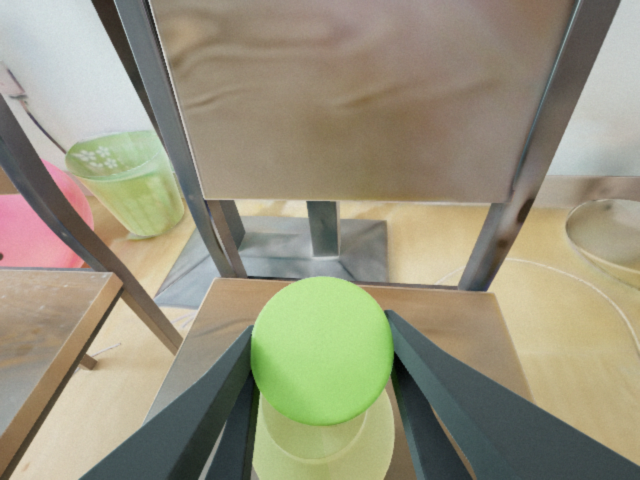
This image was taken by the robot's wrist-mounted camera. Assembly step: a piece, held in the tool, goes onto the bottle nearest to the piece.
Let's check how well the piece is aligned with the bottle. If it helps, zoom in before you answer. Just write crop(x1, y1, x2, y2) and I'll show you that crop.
crop(130, 170, 440, 480)
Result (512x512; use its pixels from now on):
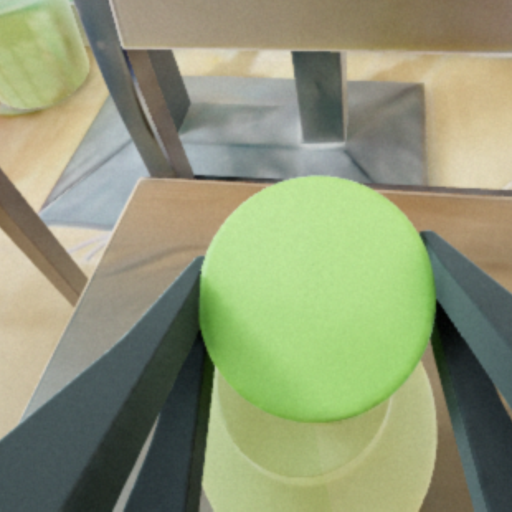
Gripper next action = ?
Swing the piece's top 11 deg away from the camera, pivoting on its lower end. Shift the piece 6.9 mm left and 10.2 mm towards the camera. Then slide it straight on.
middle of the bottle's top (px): [303, 368]
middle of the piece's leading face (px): [320, 306]
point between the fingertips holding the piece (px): [315, 263]
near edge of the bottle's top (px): [322, 475]
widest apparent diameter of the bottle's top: 195 px
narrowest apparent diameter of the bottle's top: 177 px
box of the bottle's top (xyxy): [214, 282, 392, 478]
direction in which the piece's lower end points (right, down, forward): [0.06, 0.55, 0.83]
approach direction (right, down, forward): [0.07, 0.70, 0.71]
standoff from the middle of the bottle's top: 7.3 mm
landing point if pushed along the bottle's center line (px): [322, 318]
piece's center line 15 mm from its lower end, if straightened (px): [315, 277]
